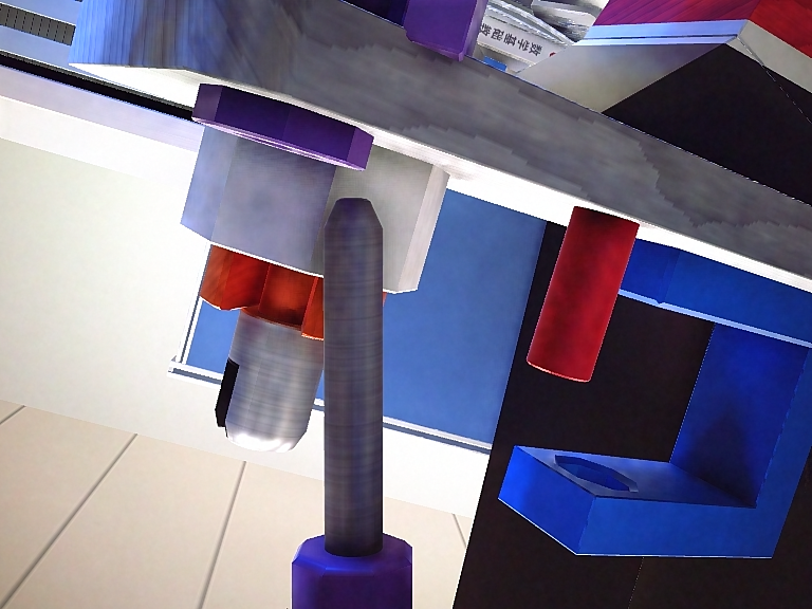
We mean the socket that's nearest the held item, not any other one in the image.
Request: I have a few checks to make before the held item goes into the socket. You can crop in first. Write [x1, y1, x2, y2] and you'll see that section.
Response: [200, 100, 570, 470]
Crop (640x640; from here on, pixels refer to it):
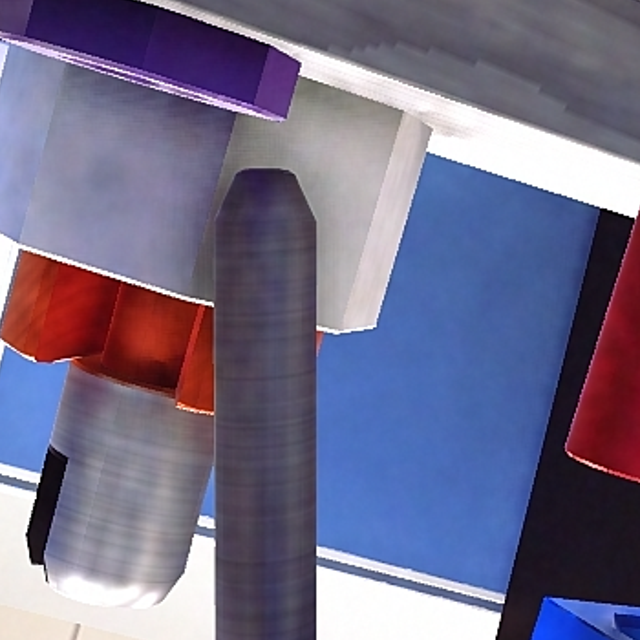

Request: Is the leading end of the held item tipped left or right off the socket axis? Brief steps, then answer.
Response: Leading end at (265, 170)
30 mm back along its center line: (265, 610)
If it were straight, that would be at (147, 587)
The difference has a component of 116.6 px right
At about 14.45 px/mm, that's 116.6 / 14.45 = 8.1 mm
Its tail end leans asin(8.1 / 30) = 16° that way, so its leading end points left
So: Left

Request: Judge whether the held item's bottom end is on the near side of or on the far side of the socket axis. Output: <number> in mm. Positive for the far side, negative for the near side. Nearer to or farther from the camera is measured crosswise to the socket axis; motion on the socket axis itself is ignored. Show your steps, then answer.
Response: Leading end at (265, 170), socket at (137, 79)
Gap along the axis ≈ 3.3 mm
Pushed straight in, it lands at (278, 122)
Its miss has a component of 1.9 px to the far side
Scale that way ≈ 0.43 px/mm
Offset = 1.9 / 0.43 = 4.4 mm
So: 4.4
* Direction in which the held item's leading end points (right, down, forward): [0.00, -1.00, -0.06]
